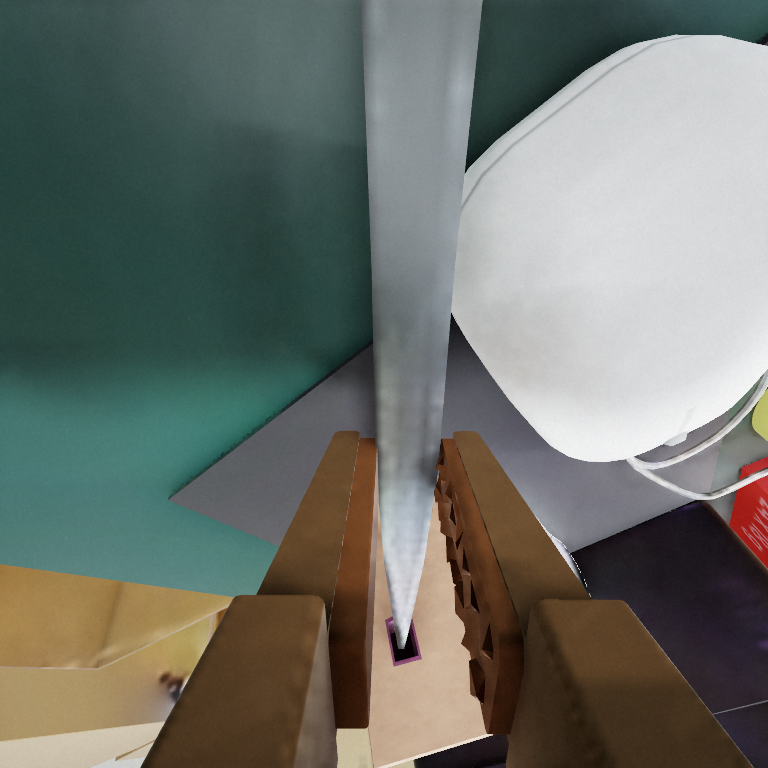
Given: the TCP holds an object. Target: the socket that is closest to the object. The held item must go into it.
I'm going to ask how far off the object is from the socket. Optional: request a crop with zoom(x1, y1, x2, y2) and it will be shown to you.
zoom(350, 580, 470, 700)
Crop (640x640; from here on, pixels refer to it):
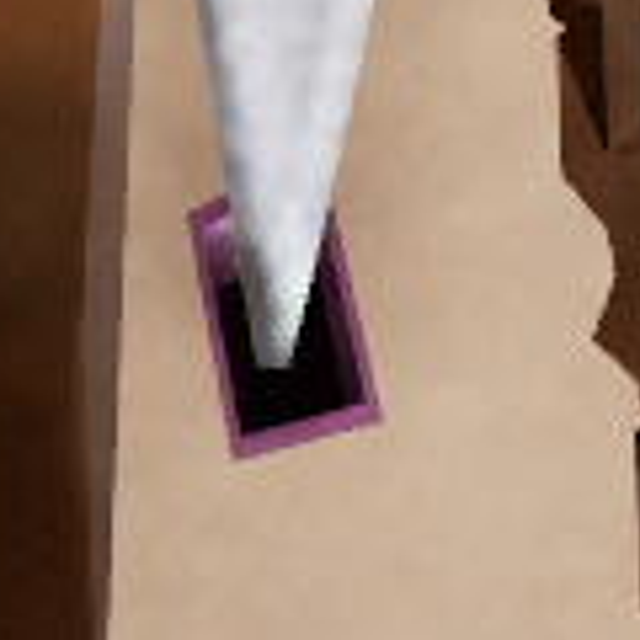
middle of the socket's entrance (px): [280, 309]
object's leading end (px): [271, 288]
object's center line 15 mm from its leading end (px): [275, 143]
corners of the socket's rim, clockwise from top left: [199, 221], [317, 190], [366, 402], [240, 437]
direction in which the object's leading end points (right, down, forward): [0.01, 0.83, 0.56]
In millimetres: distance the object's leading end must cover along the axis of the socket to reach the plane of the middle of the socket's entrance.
Can't tell exactly from nearly end-on: probably 0 to 7 mm. A look from the side would settle it.
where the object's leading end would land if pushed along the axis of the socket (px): [271, 296]
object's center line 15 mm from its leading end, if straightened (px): [269, 211]
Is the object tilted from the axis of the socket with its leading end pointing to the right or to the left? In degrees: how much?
left, 1 degree
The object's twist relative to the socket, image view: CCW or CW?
CW
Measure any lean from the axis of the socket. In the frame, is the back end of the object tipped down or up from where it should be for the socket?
up
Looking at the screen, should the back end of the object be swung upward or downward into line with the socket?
downward
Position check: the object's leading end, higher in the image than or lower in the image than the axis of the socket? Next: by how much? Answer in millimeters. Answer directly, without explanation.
higher, 0.6 mm
